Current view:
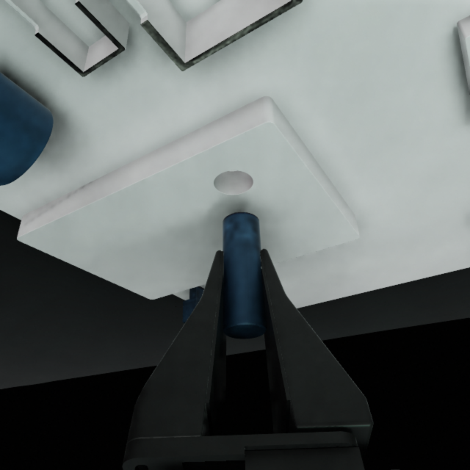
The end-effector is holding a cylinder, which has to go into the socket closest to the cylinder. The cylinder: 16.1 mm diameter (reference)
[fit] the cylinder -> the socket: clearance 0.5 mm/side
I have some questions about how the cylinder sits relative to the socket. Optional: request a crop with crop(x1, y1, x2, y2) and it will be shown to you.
crop(40, 100, 330, 390)
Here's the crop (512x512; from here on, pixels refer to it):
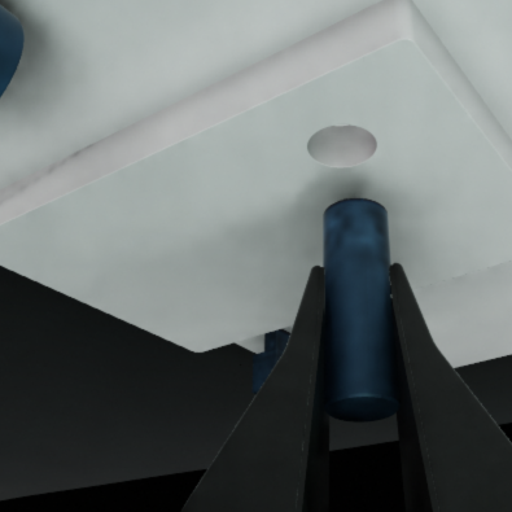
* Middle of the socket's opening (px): (342, 147)
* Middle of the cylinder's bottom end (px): (355, 215)
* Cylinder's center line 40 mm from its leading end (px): (360, 367)
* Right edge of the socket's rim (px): (376, 145)
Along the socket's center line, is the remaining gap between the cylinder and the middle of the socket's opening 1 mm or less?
No
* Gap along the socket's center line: 16 mm
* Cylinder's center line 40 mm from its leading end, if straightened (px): (362, 370)
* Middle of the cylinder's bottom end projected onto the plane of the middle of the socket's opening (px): (352, 163)
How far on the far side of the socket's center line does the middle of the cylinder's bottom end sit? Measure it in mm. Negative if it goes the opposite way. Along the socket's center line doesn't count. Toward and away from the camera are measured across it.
7
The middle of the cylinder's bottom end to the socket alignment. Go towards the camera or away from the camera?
Towards
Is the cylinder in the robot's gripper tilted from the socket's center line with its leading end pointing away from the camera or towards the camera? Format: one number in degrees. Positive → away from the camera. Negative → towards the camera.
3
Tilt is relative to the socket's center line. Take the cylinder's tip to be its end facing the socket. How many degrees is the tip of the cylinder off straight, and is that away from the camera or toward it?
3°, away from the camera
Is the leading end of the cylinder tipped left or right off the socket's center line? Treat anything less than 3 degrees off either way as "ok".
ok
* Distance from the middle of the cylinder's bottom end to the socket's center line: 8 mm
